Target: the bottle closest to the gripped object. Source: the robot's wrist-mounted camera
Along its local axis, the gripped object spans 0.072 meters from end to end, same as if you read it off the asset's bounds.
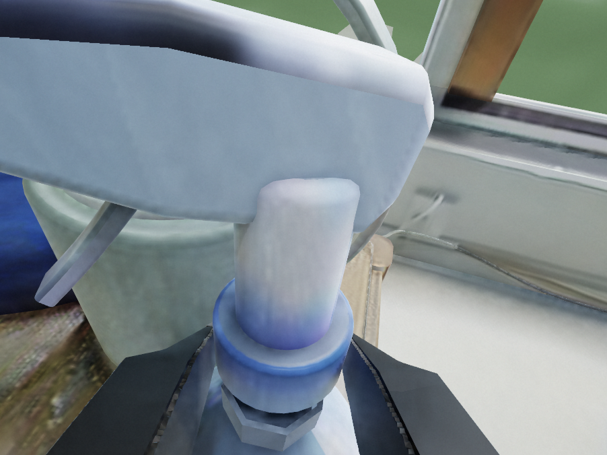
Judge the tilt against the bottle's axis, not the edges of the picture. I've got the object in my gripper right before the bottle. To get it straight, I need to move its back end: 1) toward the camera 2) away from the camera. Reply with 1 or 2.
1
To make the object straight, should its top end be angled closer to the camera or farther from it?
It should be angled closer to the camera.
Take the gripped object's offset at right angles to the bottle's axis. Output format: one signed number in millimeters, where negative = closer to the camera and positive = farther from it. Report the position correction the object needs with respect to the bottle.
-5.5
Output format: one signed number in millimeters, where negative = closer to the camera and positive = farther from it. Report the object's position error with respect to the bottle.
5.5
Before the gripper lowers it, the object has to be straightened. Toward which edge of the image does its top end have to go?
Right
